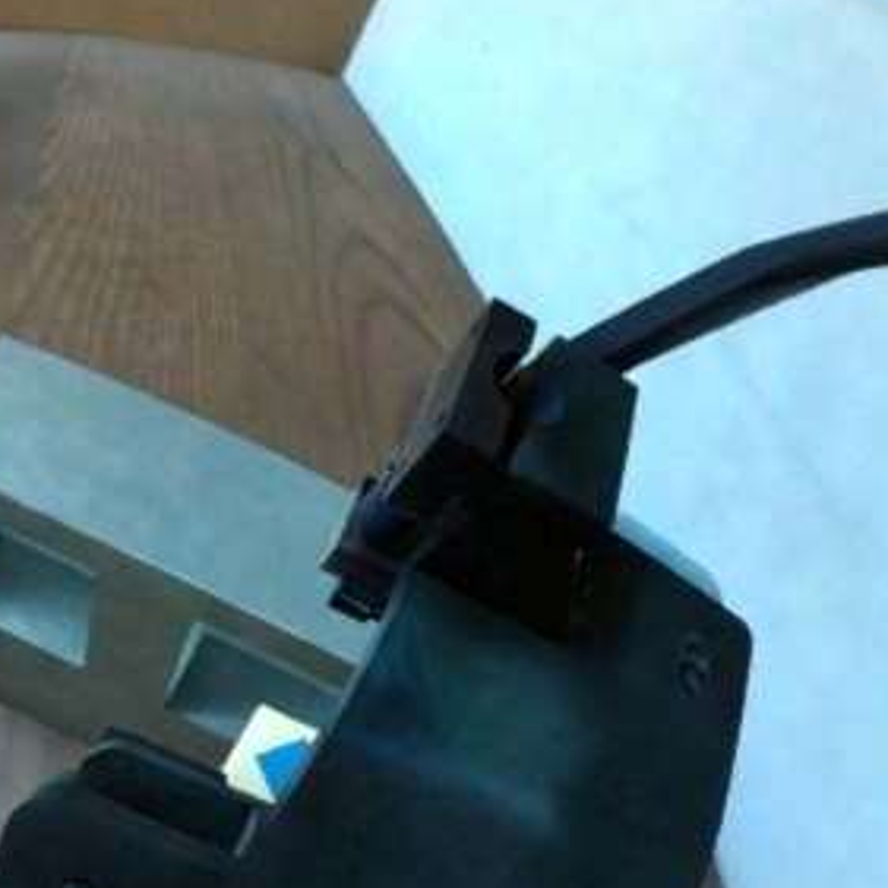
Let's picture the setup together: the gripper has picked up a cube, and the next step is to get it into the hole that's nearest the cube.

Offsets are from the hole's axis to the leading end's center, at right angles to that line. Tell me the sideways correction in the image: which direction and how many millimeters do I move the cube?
Left, 22 mm
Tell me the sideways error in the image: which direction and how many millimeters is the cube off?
Right, 22 mm
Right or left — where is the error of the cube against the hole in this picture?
Right
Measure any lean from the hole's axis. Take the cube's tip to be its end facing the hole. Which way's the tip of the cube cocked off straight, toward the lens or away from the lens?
Toward
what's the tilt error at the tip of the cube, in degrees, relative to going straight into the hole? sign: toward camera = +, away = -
+1.7°
